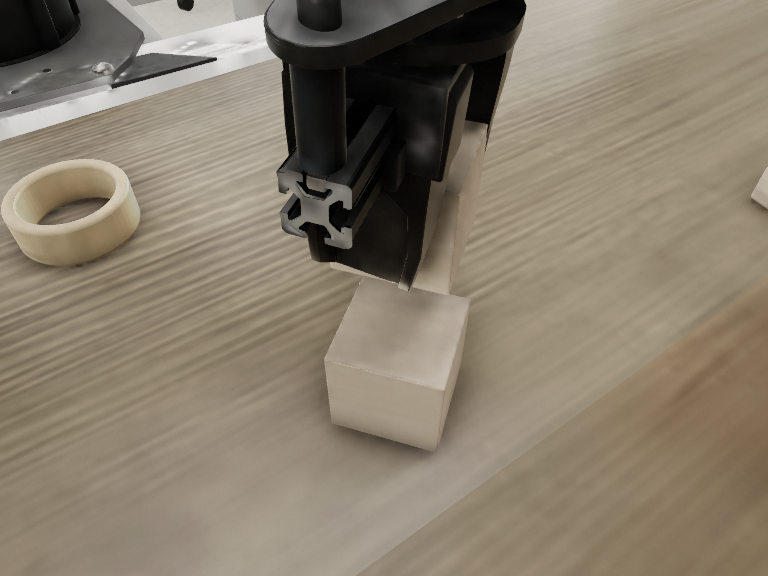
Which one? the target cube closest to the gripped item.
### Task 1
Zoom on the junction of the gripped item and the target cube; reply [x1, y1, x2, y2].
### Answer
[210, 80, 550, 420]
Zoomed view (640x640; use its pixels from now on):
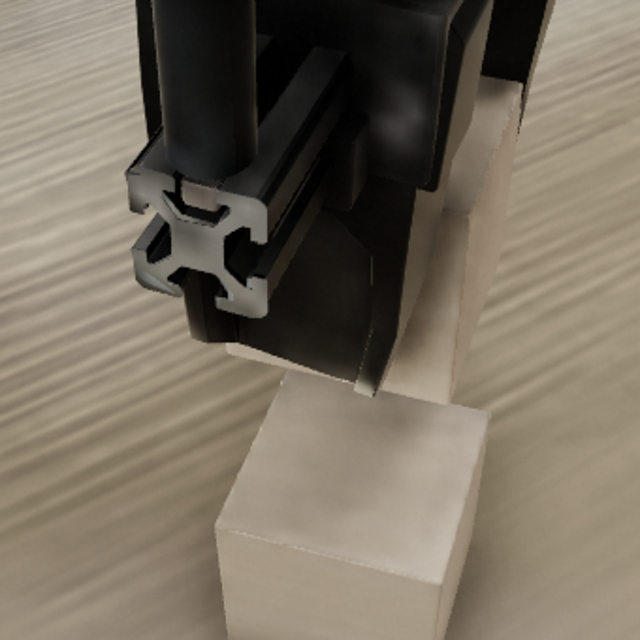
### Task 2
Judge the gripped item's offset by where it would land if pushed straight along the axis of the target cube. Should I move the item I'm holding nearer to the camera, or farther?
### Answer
I should move it nearer.
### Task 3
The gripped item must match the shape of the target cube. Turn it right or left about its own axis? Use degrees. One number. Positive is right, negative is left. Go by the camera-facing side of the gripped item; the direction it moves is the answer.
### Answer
0.9
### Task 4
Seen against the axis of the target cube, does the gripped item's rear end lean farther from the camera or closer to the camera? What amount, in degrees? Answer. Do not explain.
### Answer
0.5° farther
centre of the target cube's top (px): x=358, y=465
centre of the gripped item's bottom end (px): x=368, y=306
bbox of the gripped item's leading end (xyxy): [226, 220, 499, 407]
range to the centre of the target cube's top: 14.4 cm
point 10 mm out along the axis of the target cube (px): x=360, y=412
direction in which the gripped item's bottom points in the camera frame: [0.00, 0.69, 0.72]
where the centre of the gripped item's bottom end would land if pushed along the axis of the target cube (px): x=366, y=368
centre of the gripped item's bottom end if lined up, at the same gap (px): x=360, y=404
